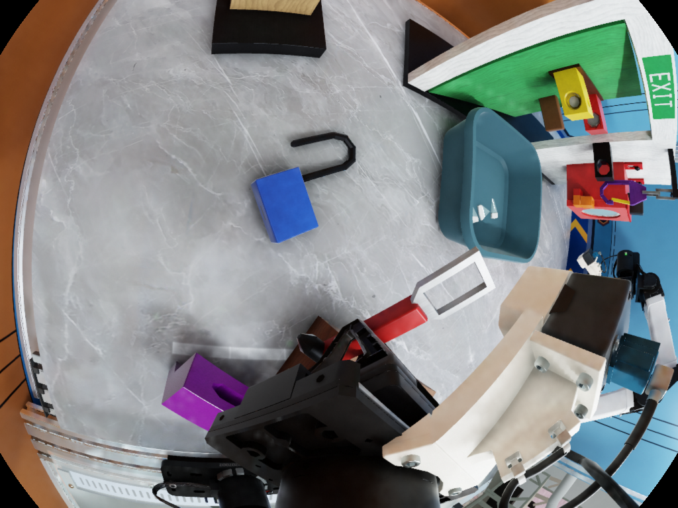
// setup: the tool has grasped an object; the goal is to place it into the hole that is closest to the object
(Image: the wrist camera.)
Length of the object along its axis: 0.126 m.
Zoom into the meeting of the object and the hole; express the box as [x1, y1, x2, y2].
[170, 138, 540, 508]
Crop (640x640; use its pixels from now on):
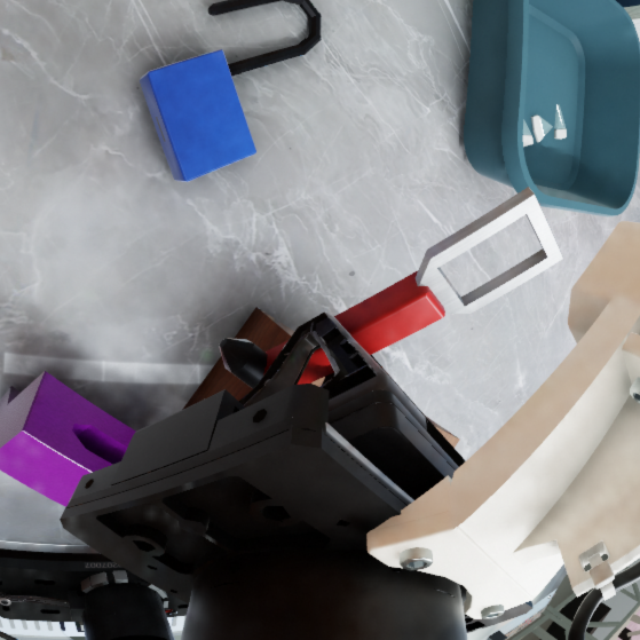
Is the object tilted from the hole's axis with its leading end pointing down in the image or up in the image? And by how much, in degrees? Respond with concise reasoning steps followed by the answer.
Leading end at (253, 383)
50 mm back along its center line: (358, 332)
If it were straight, that would be at (352, 313)
The difference has a component of 18.2 px down in the image
At about 2.71 px/mm, that's 18.2 / 2.71 = 6.7 mm
Its tail end leans asin(6.7 / 50) = 8° that way, so its leading end points up in the image
=> 8° up
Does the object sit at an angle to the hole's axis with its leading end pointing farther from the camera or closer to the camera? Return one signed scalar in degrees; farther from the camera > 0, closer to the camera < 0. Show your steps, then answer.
If it were straight, the object would be seen about 63° from end-on
It's seen about 56° from end-on
Its tail end leans 63 - 56 = 7° closer to the camera, so its leading end points farther from the camera
=> +7
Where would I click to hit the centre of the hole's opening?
(115, 452)
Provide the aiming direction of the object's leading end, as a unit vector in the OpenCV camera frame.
[-0.79, 0.52, 0.33]
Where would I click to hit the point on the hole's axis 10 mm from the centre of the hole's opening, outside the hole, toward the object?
(127, 445)
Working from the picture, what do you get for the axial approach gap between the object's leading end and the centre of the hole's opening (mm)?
88.3
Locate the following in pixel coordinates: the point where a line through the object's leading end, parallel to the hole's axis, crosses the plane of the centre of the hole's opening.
(122, 464)
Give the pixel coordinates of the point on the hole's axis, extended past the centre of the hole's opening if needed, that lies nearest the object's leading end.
(244, 369)
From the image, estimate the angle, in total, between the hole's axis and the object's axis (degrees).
11
